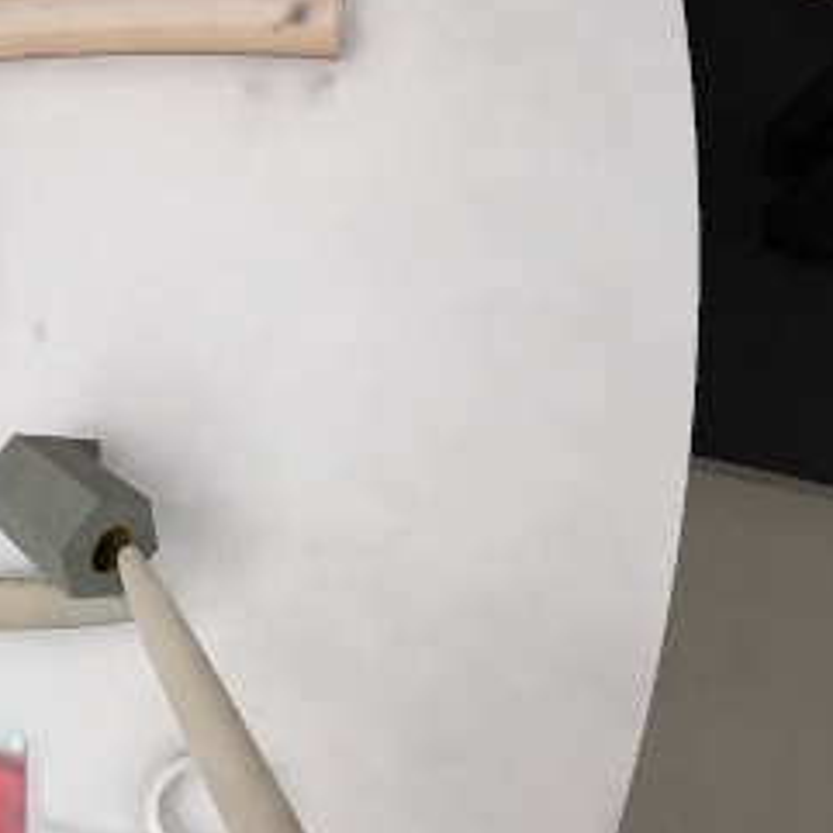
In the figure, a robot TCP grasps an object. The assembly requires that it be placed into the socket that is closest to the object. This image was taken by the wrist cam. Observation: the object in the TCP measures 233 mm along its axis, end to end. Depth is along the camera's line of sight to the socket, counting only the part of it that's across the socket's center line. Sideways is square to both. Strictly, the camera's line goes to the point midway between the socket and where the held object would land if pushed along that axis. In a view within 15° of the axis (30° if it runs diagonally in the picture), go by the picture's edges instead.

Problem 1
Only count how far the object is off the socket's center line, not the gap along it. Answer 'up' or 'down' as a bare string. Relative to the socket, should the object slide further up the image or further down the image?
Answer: down
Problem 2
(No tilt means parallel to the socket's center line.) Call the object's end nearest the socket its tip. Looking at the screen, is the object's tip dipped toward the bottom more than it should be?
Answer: No
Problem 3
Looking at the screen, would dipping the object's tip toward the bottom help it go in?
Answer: Yes
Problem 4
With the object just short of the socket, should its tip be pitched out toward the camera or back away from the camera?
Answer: Out toward the camera
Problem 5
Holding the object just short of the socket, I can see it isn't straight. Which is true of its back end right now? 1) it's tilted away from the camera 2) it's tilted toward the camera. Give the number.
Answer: 2
